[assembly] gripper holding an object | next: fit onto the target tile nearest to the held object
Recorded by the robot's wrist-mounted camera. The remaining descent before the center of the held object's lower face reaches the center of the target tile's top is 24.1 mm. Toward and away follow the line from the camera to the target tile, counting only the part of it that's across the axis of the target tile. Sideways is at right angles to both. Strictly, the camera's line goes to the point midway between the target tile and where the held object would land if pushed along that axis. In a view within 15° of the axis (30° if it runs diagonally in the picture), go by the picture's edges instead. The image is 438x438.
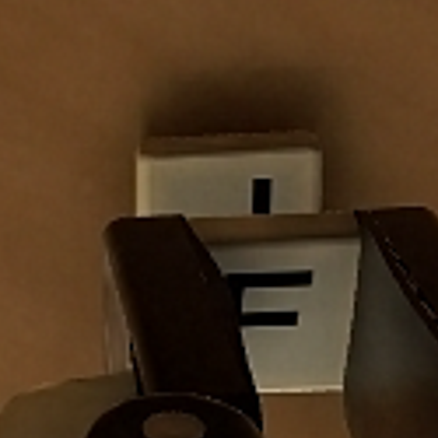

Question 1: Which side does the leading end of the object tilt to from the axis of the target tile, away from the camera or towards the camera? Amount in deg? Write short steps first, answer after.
Leading end at [256, 291]
10 mm back along its center line: [277, 365]
If it were straight, that would be at [278, 339]
The difference has a component of 25.3 px away from the camera
At about 10.3 px/mm, that's 25.3 / 10.3 = 2.5 mm
Its back end leans asin(2.5 / 10) = 14° that way, so its leading end points towards the camera
=> towards, 14°
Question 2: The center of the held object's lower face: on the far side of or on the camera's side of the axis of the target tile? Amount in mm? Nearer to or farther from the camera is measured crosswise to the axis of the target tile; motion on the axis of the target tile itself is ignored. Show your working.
Leading end at [256, 291], target tile at [230, 230]
Gap along the axis ≈ 24.1 mm
Pushed straight on, it lands at [212, 193]
Its miss has a component of 41.8 px towards the camera
Scale that way ≈ 8.87 px/mm
Offset = 41.8 / 8.87 = 4.7 mm
=> camera's side, 4.7 mm
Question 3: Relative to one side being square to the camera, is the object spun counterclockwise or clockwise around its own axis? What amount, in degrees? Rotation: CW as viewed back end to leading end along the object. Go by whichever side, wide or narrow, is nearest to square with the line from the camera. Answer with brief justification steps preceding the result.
Across its leading end, its midline runs from [153, 295] to [360, 287]
Square to the camera, that would run from [155, 317] to [359, 263]
So it's rolled about 17° clockwise
=> clockwise, 17°
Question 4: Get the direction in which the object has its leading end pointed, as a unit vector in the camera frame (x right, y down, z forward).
[-0.01, -0.61, 0.80]
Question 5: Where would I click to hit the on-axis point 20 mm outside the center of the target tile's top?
[268, 313]
